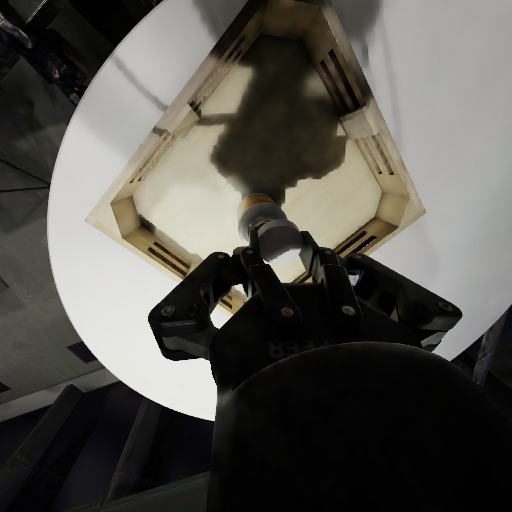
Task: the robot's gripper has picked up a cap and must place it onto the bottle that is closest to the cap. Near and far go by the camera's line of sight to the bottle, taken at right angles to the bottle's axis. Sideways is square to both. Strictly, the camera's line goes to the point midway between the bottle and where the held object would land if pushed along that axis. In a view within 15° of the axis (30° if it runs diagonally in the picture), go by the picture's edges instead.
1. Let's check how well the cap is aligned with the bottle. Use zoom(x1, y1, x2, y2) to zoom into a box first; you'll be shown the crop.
zoom(220, 180, 320, 280)
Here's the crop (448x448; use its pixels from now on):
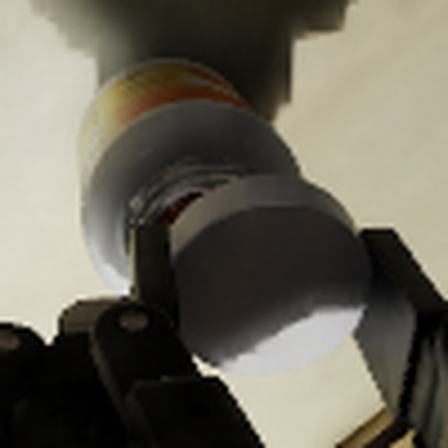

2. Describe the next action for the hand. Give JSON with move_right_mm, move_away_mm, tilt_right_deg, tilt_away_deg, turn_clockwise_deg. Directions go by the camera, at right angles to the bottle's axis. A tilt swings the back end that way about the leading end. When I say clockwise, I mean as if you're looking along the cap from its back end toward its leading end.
{"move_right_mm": -7.9, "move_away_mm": 1.1, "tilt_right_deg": 9, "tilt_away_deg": -9, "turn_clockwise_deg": 0}

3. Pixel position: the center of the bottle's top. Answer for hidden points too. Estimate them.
(213, 258)

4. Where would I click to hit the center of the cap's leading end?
(259, 265)

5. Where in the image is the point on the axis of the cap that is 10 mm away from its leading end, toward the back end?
(266, 294)

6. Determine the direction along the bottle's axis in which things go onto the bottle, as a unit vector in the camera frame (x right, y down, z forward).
[-0.11, -0.45, 0.89]

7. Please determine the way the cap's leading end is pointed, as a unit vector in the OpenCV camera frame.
[-0.04, -0.62, 0.78]

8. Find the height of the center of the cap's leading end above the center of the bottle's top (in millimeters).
16.6 mm

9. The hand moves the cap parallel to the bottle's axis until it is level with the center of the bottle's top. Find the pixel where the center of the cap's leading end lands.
(243, 237)

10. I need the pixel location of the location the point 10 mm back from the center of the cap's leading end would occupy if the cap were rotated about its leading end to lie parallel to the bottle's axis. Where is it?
(270, 284)
